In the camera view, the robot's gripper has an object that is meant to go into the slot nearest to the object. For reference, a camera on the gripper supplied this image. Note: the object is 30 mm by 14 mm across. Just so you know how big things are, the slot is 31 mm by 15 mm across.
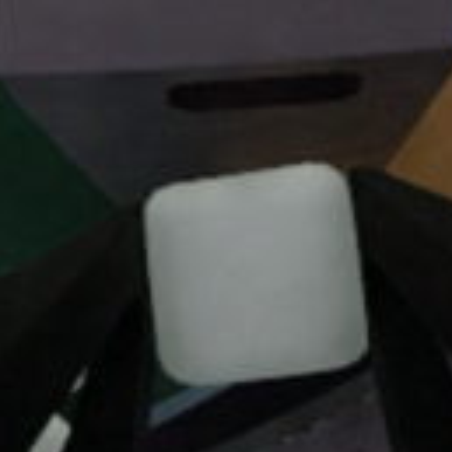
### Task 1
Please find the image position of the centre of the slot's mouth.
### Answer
(264, 93)

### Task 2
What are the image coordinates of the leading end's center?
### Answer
(242, 176)

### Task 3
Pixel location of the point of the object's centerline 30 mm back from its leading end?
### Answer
(269, 376)

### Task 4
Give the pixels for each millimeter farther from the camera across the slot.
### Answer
2.0

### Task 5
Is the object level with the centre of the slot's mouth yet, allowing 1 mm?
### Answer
No

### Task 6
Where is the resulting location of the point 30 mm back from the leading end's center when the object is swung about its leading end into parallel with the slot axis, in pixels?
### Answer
(254, 378)

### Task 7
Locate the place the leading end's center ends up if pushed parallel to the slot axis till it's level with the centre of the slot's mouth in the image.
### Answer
(237, 89)

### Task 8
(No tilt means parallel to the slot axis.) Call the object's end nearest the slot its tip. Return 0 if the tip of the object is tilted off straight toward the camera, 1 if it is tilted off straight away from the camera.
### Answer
0

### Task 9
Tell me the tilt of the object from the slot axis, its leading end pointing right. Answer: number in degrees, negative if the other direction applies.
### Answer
-4

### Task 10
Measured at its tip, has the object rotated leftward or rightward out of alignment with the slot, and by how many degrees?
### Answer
Leftward, 4°

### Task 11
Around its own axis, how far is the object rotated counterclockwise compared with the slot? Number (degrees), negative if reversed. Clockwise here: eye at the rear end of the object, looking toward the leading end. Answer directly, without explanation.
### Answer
8

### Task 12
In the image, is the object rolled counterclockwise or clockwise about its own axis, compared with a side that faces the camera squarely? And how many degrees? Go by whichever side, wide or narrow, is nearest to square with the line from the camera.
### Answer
Counterclockwise, 8 degrees
